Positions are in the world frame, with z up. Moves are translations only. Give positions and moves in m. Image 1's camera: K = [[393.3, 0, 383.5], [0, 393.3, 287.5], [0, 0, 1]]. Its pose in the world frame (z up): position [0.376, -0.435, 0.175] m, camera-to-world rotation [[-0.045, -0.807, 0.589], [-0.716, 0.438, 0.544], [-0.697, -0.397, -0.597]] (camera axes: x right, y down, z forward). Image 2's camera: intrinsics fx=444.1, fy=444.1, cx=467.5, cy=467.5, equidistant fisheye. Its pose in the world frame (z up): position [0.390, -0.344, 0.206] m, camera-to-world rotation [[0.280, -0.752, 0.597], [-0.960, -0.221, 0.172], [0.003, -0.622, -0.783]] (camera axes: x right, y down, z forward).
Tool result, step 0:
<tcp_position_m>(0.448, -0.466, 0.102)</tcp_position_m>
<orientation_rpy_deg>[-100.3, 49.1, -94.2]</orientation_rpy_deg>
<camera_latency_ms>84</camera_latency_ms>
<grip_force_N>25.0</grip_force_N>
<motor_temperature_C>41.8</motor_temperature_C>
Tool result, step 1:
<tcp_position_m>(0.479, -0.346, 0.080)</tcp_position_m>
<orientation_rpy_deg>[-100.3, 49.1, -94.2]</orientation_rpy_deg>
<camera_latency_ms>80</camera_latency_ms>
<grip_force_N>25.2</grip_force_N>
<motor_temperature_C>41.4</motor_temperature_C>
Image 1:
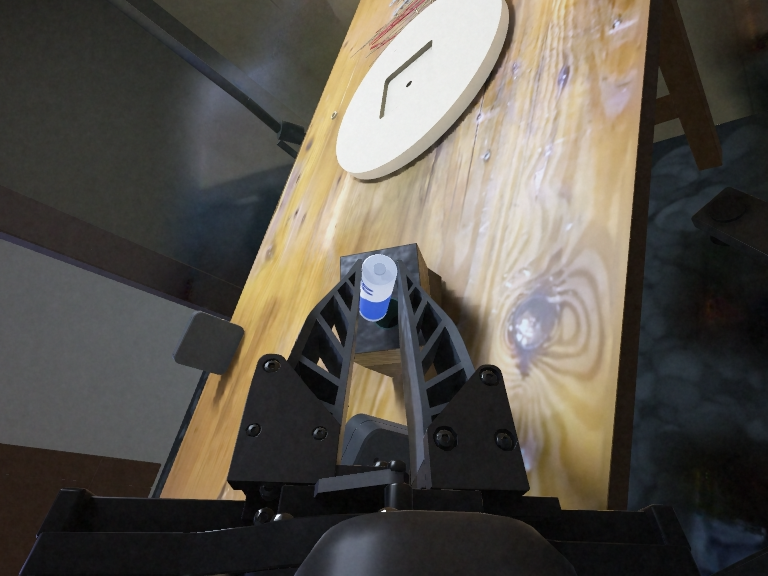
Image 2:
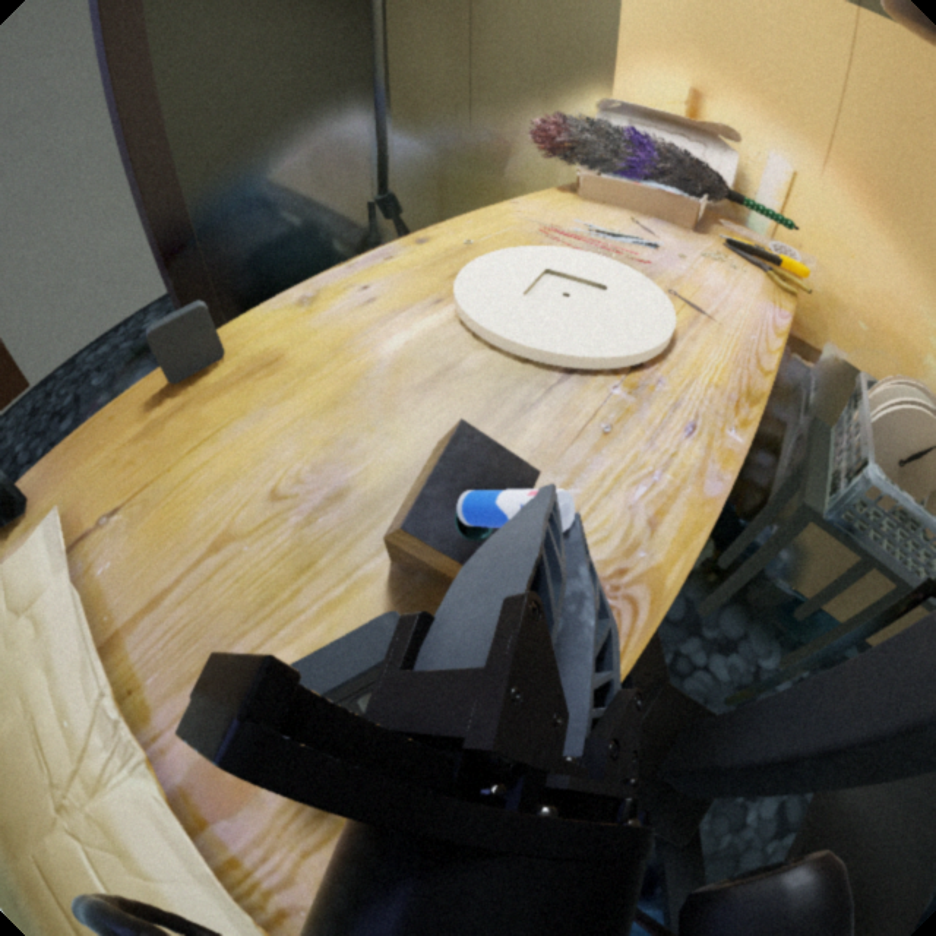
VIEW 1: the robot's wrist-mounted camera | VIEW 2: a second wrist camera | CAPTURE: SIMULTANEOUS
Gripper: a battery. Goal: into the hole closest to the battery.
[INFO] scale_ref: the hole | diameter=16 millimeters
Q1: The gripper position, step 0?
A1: (0.448, -0.466, 0.102)
